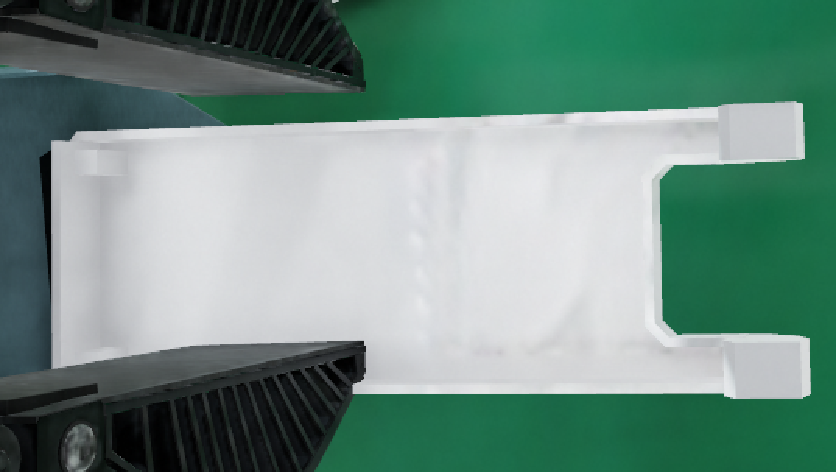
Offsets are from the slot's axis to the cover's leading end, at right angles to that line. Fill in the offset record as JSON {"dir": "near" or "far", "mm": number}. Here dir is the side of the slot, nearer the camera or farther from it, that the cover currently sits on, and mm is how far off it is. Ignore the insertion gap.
{"dir": "near", "mm": 1.7}
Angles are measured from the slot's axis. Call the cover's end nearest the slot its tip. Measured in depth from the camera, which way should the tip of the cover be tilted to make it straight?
Toward the camera
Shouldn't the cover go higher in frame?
No
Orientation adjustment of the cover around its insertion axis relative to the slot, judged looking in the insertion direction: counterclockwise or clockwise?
counterclockwise
